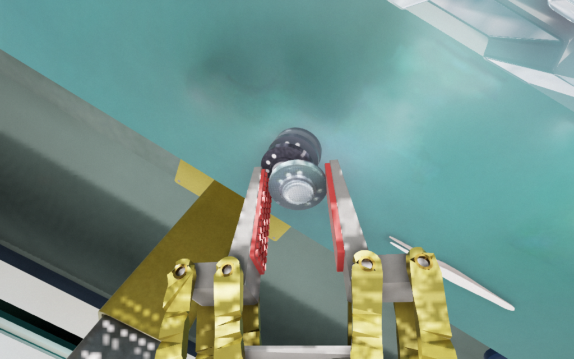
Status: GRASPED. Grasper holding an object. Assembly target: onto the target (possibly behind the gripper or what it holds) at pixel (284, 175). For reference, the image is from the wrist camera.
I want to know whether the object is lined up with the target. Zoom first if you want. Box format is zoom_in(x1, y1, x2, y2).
zoom_in(270, 140, 370, 240)
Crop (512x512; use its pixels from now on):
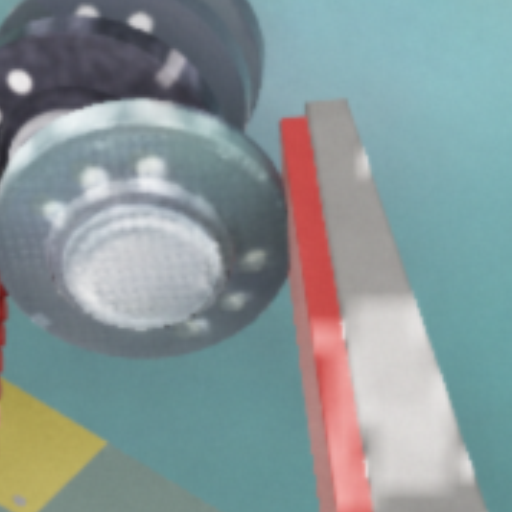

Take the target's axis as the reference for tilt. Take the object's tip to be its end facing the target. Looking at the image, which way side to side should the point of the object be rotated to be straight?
Right
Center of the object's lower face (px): (141, 224)
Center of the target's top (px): (73, 179)
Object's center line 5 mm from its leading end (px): (140, 249)
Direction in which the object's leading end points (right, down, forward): [0.06, -0.59, 0.80]
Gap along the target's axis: 3.9 mm
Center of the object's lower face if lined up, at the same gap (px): (65, 196)
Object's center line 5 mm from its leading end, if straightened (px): (131, 248)
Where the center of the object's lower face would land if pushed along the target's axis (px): (147, 205)
